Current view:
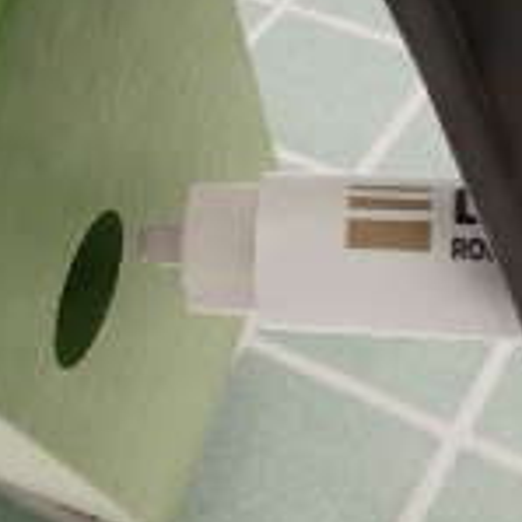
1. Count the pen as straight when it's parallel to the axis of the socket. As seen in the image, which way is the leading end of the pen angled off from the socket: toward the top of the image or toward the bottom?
bottom

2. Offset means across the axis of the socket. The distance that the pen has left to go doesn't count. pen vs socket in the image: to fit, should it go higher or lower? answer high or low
low

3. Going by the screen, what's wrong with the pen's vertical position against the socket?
It's high

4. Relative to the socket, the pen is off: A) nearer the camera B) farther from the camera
B

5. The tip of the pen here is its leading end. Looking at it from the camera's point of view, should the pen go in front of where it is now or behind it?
front

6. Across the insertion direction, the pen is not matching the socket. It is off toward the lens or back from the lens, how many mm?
Back from the lens, 2.0 mm.

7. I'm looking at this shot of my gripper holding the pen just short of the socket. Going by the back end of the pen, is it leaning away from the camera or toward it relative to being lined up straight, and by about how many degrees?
Away from the camera, 2°

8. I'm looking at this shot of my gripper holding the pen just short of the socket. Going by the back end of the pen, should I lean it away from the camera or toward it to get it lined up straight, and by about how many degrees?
Toward the camera, 2°
